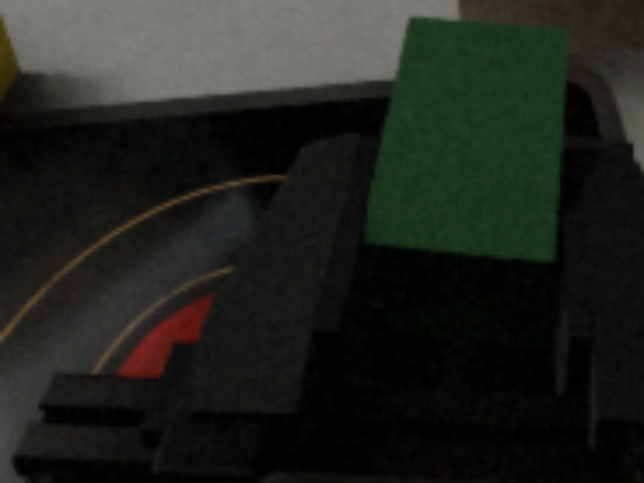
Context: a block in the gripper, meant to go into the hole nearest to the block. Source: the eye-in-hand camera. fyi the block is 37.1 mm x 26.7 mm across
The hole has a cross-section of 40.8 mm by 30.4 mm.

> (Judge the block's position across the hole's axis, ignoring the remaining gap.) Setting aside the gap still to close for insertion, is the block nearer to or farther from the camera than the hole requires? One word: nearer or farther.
farther
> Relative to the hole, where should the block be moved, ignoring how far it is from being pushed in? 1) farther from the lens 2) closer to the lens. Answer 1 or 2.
2
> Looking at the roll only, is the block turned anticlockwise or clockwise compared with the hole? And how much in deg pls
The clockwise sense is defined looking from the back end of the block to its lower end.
anticlockwise, 3.0°
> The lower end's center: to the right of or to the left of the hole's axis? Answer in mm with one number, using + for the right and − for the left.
+2.1
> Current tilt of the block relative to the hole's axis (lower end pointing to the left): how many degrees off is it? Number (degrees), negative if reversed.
-0.7
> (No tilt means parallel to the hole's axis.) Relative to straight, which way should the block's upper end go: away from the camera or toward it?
Its upper end should go away from the camera.
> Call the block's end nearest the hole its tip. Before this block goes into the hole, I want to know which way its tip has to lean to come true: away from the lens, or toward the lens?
Toward the lens
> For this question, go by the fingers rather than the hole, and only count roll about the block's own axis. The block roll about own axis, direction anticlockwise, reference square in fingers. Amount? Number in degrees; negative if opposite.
-3.6
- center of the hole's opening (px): [470, 274]
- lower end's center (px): [480, 228]
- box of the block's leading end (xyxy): [387, 127, 559, 348]
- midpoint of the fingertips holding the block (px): [471, 186]
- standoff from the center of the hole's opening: 4.9 mm
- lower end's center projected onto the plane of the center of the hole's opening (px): [480, 244]
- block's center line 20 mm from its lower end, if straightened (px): [477, 156]
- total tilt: 12.6°
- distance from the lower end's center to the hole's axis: 6.1 mm
